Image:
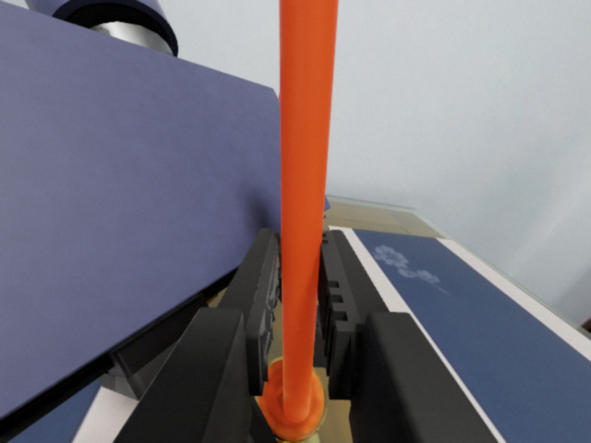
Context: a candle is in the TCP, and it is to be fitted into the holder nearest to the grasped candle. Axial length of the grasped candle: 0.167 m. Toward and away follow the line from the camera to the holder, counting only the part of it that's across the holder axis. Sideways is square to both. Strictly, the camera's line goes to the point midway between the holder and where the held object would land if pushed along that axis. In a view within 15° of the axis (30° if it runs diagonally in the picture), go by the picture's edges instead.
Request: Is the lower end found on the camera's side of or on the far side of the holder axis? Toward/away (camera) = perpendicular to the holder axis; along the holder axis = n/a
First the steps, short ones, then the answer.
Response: Lower end at (296, 408), holder at (291, 392)
Gap along the axis ≈ 1.1 mm
Pushed straight in, it lands at (295, 409)
Its miss has a component of 11.9 px towards the camera
Scale that way ≈ 2.38 px/mm
Offset = 11.9 / 2.38 = 5.0 mm
So: camera's side
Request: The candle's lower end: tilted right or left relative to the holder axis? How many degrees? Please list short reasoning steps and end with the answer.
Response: Lower end at (296, 408)
50 mm back along its center line: (298, 332)
If it were straight, that would be at (327, 337)
The difference has a component of 28.3 px left
At about 2.99 px/mm, that's 28.3 / 2.99 = 9.5 mm
Its tail end leans asin(9.5 / 50) = 11° that way, so its lower end points right
So: 11° right
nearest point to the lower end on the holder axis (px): (292, 391)
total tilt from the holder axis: 11°
